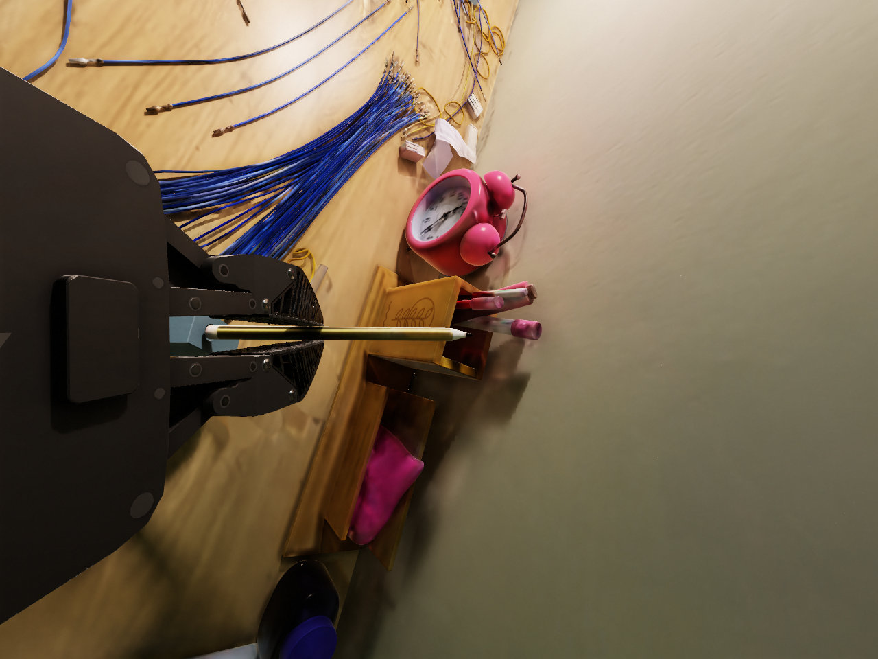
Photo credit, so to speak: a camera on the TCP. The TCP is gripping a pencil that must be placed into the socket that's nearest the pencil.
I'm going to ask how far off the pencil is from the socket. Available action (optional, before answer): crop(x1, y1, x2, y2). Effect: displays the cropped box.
crop(180, 280, 280, 380)
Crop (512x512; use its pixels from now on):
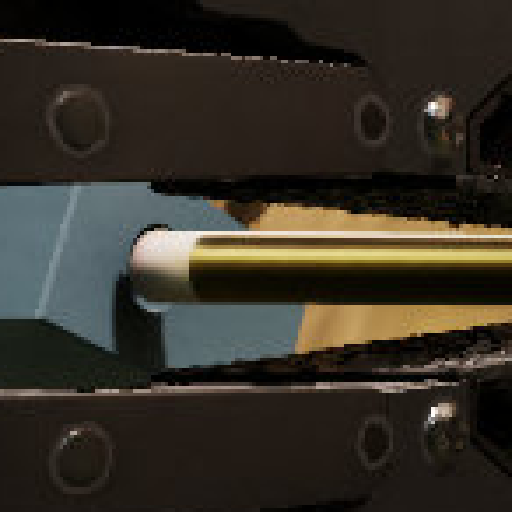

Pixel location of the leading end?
(147, 267)

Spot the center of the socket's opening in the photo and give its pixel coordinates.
(157, 268)

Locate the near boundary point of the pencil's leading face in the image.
(123, 266)

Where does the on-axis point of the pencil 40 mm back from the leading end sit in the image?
(503, 270)

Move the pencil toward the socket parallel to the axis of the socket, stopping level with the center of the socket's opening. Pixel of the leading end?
(129, 266)

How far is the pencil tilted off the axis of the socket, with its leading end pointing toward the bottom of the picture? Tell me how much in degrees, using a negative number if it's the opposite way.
0

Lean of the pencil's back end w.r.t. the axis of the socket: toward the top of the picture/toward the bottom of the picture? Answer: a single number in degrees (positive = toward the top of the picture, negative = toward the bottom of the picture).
0

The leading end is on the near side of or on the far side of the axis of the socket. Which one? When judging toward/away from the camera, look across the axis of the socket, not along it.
near side

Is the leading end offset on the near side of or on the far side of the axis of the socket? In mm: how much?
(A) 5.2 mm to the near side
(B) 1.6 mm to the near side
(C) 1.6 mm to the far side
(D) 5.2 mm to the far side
A
